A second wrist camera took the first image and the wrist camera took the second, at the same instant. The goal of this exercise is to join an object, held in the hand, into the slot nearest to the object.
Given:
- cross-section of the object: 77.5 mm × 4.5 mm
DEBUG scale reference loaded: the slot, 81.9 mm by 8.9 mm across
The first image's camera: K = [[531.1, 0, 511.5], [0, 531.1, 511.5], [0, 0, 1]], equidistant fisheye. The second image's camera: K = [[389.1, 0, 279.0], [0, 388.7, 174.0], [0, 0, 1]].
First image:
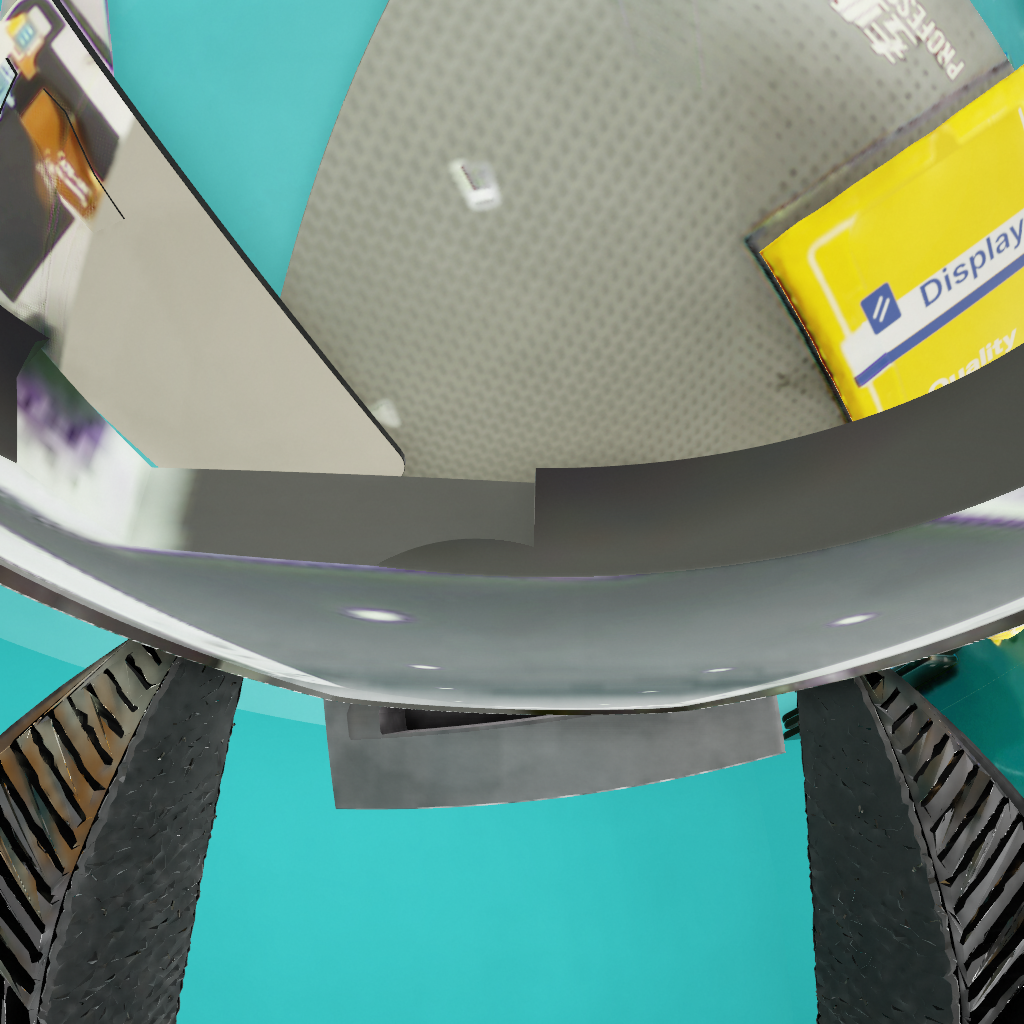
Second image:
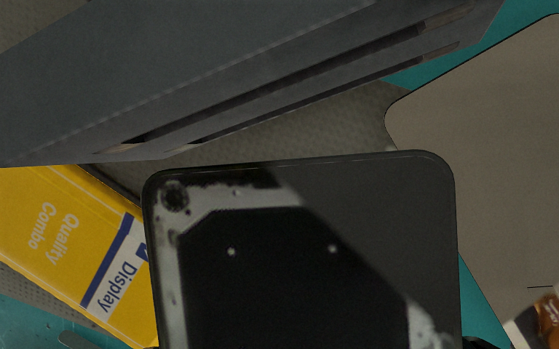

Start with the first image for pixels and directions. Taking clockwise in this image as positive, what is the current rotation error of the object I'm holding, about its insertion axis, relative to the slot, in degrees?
+9°

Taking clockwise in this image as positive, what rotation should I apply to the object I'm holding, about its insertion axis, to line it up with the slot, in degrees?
-9°

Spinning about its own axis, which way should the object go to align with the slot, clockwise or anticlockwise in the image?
It should go anticlockwise.

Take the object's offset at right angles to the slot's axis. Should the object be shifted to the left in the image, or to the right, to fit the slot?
It should be shifted to the right.

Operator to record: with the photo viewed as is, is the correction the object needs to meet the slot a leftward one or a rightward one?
Rightward

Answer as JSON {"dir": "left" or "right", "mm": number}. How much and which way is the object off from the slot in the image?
{"dir": "left", "mm": 1.7}

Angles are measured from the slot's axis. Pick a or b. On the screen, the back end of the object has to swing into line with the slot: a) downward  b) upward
a

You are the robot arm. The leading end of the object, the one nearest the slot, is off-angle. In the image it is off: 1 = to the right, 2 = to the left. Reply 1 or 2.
2
